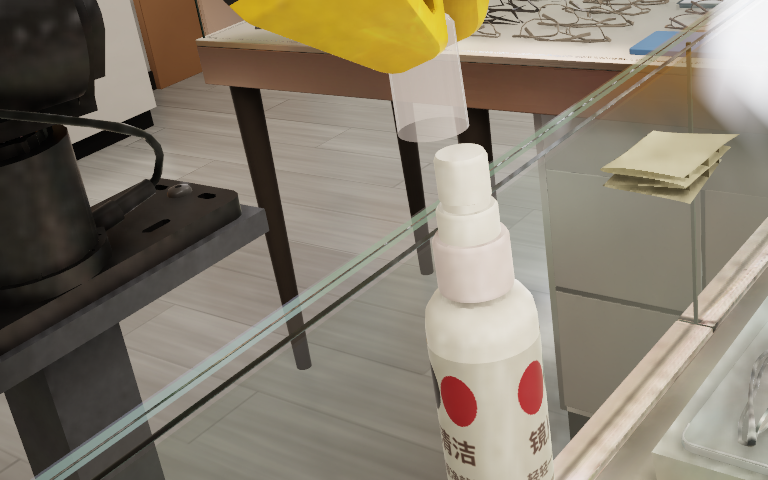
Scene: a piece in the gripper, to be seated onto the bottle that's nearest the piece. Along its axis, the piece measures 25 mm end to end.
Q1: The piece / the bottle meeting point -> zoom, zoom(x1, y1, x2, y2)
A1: zoom(360, 30, 540, 210)
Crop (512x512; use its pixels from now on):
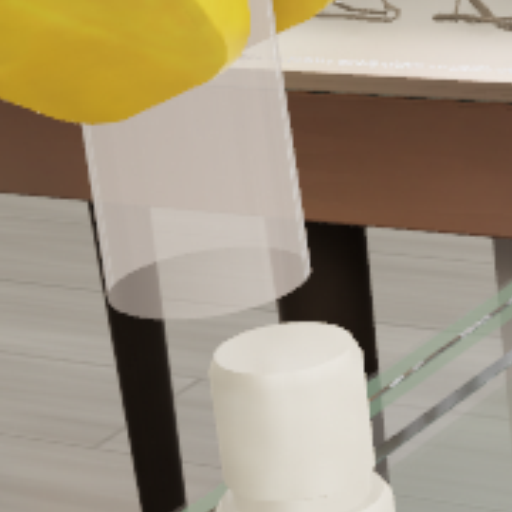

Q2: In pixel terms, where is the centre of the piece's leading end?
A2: [208, 282]

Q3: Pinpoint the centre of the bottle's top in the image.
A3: [283, 347]

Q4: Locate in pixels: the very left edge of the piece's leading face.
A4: [107, 297]

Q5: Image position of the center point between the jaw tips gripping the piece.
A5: [236, 51]

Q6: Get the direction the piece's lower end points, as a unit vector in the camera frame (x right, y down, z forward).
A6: [0.16, 0.90, 0.41]

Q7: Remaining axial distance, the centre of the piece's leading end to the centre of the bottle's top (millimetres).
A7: 8 mm

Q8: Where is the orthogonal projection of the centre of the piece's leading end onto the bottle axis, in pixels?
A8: [271, 253]

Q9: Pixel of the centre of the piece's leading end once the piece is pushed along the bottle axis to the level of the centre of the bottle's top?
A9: [221, 377]

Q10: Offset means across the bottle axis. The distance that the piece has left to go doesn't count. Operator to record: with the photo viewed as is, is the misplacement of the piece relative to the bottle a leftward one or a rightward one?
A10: Leftward

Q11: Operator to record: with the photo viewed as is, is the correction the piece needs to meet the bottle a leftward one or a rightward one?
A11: Rightward

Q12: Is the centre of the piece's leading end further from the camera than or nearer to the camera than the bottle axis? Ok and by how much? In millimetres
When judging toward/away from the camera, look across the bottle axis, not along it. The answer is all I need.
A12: nearer, 5 mm

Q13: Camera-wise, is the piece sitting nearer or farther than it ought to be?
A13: nearer
